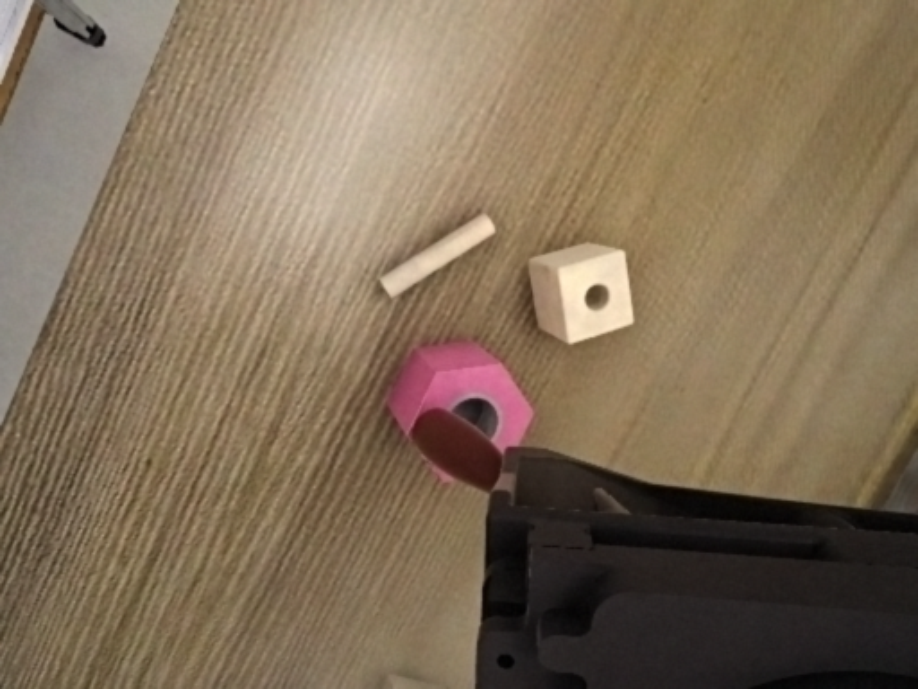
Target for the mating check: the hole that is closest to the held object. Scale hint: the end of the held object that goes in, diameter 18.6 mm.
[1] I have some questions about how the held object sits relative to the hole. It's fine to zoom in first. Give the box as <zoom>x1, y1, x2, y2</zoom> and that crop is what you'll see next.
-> <zoom>330, 350, 540, 560</zoom>
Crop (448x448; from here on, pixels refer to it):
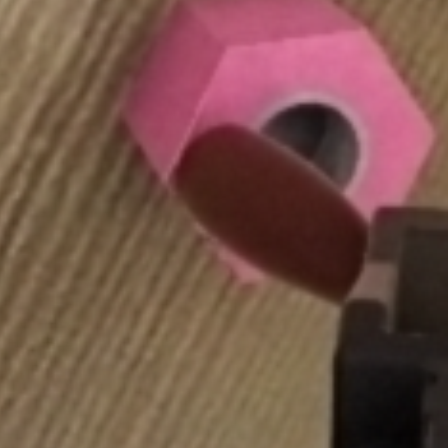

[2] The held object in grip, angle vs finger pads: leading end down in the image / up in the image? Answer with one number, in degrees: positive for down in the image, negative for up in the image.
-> +0.7
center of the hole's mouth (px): x=304, y=158
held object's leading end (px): x=220, y=171
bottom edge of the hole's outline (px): x=304, y=212
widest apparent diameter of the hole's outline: 118 px
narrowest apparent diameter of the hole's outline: 103 px
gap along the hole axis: 1.5 mm
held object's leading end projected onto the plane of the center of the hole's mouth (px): x=218, y=168
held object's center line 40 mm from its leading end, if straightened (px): x=297, y=276
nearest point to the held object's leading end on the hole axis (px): x=307, y=161
